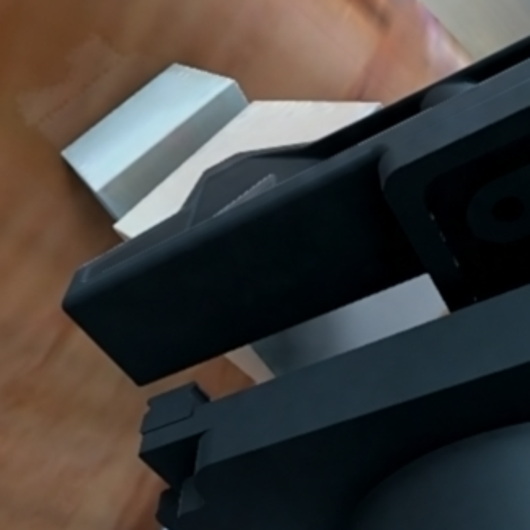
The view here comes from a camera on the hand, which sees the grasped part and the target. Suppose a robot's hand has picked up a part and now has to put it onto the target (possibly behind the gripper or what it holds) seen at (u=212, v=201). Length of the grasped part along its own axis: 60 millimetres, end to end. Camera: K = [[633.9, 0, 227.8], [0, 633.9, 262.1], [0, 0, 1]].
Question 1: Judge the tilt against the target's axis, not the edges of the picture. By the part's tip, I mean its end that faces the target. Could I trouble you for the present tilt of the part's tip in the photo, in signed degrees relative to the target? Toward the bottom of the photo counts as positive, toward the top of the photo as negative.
+8°
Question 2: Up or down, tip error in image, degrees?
Down 8°
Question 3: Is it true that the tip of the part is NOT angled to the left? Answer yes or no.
no
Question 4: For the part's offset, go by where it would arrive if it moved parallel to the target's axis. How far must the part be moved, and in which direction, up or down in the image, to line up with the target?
3.8 mm up
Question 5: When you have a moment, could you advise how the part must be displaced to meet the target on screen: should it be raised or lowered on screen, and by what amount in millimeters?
Raised, 3.8 mm
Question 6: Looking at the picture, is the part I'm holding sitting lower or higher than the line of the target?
lower
